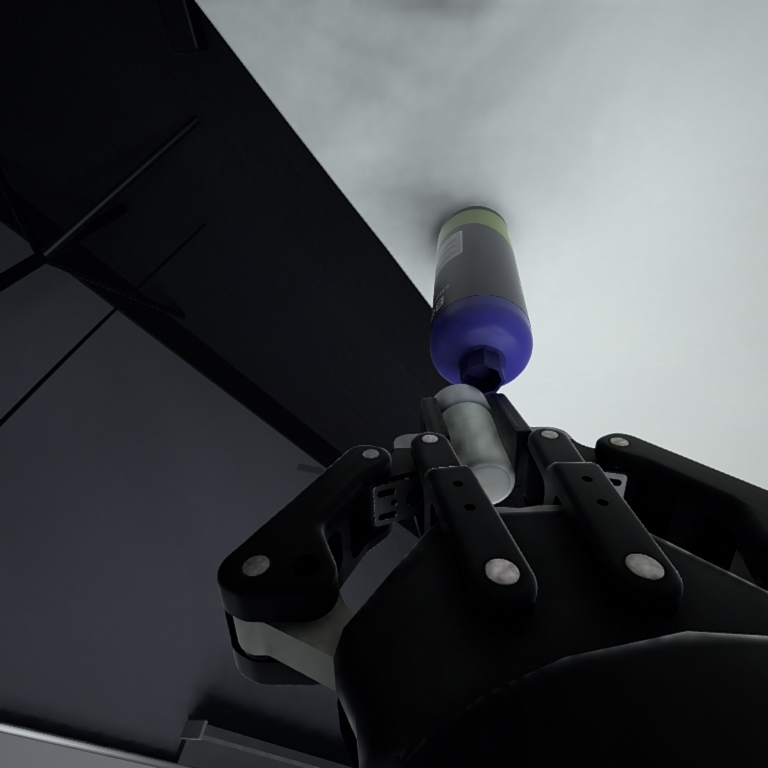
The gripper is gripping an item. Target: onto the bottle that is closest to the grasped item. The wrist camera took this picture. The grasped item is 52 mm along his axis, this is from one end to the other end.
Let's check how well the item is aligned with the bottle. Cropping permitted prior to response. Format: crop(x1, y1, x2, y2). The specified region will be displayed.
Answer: crop(330, 260, 600, 530)
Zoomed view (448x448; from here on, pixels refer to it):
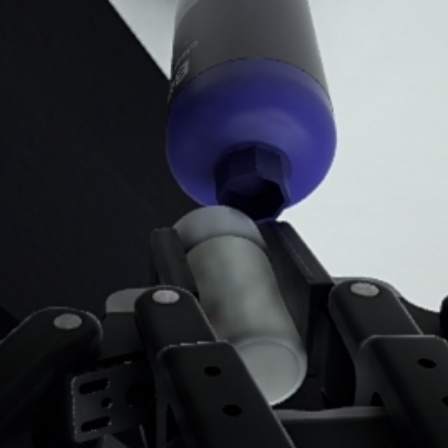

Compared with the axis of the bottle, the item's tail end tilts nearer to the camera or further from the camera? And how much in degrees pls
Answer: 17° nearer

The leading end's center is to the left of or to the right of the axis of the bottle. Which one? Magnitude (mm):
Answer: 11.0 mm left

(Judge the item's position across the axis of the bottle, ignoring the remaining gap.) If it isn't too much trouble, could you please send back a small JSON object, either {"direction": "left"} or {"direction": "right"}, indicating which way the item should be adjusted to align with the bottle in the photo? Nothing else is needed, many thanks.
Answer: {"direction": "right"}

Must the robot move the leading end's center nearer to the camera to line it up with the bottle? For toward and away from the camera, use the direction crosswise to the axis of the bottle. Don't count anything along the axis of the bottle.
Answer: Yes

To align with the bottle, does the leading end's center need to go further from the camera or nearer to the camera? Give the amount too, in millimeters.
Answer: 3.0 mm nearer
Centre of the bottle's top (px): (252,199)
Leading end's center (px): (212,248)
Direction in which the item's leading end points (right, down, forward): [-0.02, -0.41, 0.91]
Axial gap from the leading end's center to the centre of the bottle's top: 15.4 mm
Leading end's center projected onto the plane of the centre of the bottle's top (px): (212,208)
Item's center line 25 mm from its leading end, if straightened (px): (212,325)
